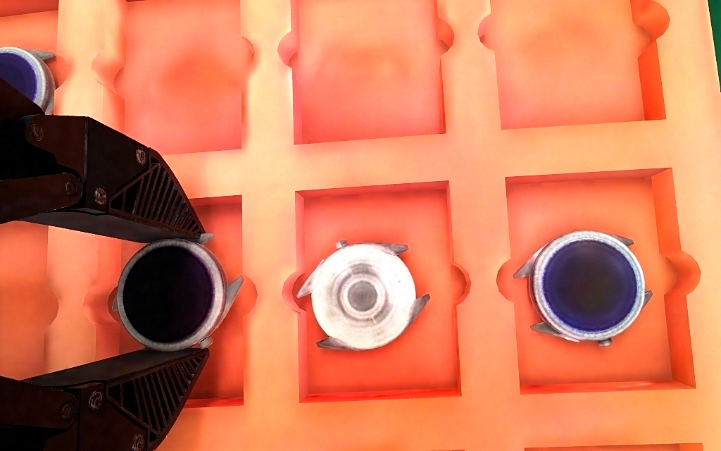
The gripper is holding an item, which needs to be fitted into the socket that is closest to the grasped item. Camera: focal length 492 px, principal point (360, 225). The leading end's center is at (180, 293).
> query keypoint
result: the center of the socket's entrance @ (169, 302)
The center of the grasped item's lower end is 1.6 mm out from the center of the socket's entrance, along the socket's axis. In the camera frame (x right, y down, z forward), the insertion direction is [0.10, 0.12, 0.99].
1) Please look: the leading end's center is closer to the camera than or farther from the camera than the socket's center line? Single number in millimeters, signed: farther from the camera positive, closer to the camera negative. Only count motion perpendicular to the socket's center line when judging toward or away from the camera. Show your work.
Leading end at (180, 293), socket at (169, 302)
Gap along the axis ≈ 1.6 mm
Pushed straight in, it lands at (182, 293)
Its miss has a component of 13.1 px closer to the camera
Scale that way ≈ 2.44 px/mm
Offset = 13.1 / 2.44 = 5.4 mm
Answer: -5.4
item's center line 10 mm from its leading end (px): (168, 294)
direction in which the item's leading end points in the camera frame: [0.09, 0.13, 0.99]
